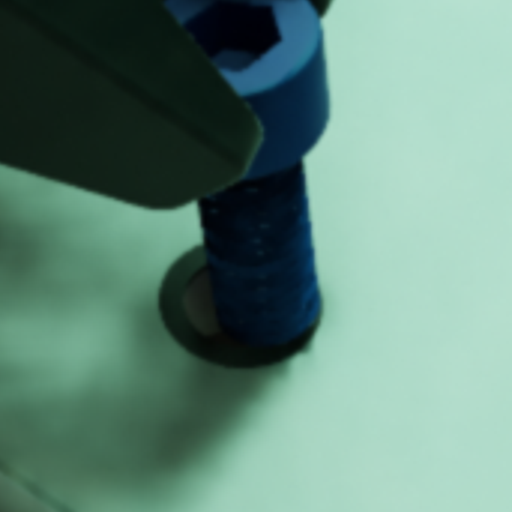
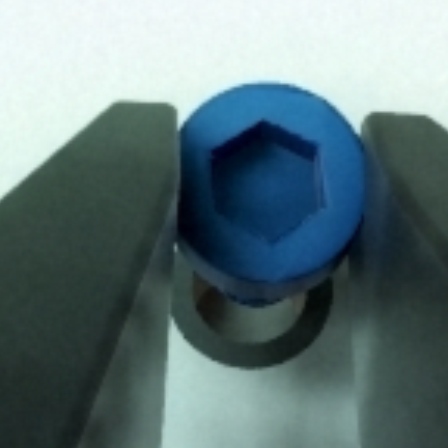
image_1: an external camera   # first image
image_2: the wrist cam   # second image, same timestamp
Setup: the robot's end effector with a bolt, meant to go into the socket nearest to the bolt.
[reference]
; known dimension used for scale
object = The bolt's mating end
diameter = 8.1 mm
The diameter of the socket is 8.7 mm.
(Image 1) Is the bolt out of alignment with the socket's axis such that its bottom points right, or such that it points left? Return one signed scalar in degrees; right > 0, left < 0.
9.8
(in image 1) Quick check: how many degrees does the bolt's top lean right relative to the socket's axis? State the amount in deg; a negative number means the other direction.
-9.8
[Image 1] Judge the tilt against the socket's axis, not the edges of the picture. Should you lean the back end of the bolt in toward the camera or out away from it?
toward
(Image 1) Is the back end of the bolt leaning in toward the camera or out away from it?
away
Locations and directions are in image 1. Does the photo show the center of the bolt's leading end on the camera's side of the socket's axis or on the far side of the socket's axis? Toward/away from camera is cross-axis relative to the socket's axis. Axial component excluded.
Camera's side
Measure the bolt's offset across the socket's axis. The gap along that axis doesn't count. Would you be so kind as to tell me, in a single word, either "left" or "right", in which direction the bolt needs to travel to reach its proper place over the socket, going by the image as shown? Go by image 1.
left
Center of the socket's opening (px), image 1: [240, 301]
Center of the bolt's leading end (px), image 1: [267, 309]
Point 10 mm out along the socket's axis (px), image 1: [249, 219]
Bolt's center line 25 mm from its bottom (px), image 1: [234, 70]
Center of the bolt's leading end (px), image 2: [256, 253]
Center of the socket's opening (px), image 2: [249, 287]
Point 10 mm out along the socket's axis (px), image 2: [254, 242]
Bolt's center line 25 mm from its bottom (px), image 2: [265, 190]
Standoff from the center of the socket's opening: 1 mm
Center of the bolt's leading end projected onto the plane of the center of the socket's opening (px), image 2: [256, 258]
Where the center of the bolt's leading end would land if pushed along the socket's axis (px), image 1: [267, 316]
